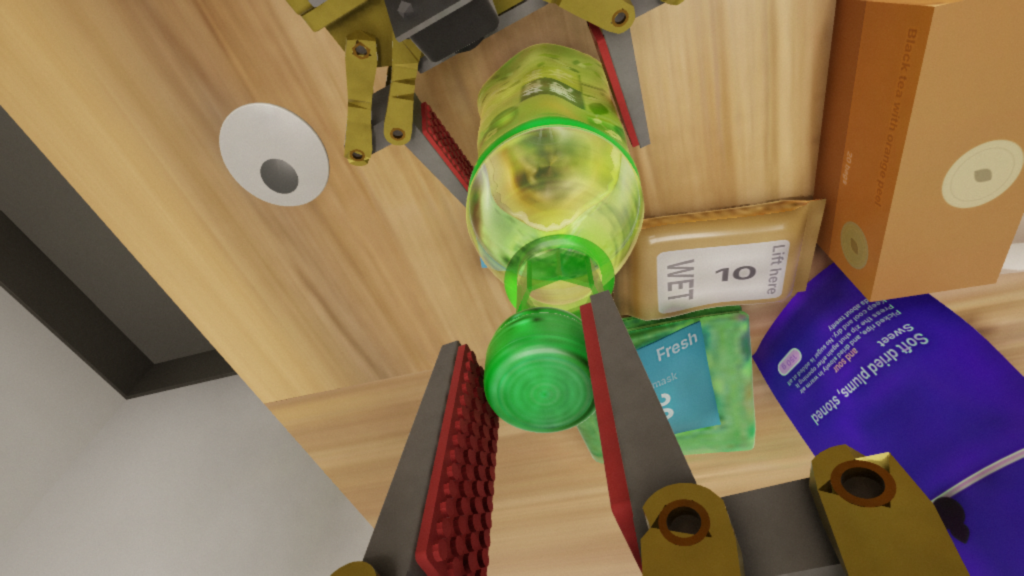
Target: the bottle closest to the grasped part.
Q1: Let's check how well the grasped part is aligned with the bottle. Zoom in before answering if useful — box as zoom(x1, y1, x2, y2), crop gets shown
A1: zoom(470, 250, 660, 440)
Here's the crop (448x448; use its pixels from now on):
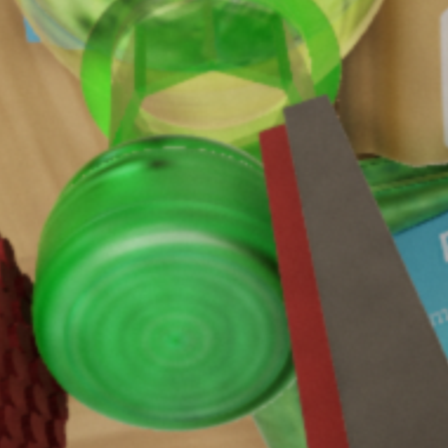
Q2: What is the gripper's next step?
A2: Swing the grasped part's back end 5 deg away from the viewer, pivoting on its leading end. Move the grasped part 6 mm to the right and 7 mm toward the viewer. Then guide it straight on.
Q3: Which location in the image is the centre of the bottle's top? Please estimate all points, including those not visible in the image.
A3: [215, 147]
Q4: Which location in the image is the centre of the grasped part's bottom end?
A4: [171, 236]
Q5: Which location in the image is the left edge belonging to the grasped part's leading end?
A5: [48, 242]
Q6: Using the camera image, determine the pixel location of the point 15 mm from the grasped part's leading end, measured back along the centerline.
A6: [176, 326]
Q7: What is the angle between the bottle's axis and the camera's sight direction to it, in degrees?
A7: 39 deg
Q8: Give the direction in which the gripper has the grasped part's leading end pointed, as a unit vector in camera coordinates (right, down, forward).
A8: [0.02, -0.51, 0.86]
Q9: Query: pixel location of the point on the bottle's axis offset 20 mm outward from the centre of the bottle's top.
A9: [225, 271]
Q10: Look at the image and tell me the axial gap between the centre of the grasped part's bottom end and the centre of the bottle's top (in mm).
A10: 7 mm
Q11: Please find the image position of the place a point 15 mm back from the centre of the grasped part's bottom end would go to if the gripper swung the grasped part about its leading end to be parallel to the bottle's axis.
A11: [173, 336]
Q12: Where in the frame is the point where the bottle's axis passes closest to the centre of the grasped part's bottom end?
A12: [218, 188]
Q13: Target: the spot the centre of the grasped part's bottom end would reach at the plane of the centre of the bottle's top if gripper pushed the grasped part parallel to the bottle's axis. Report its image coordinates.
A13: [170, 194]
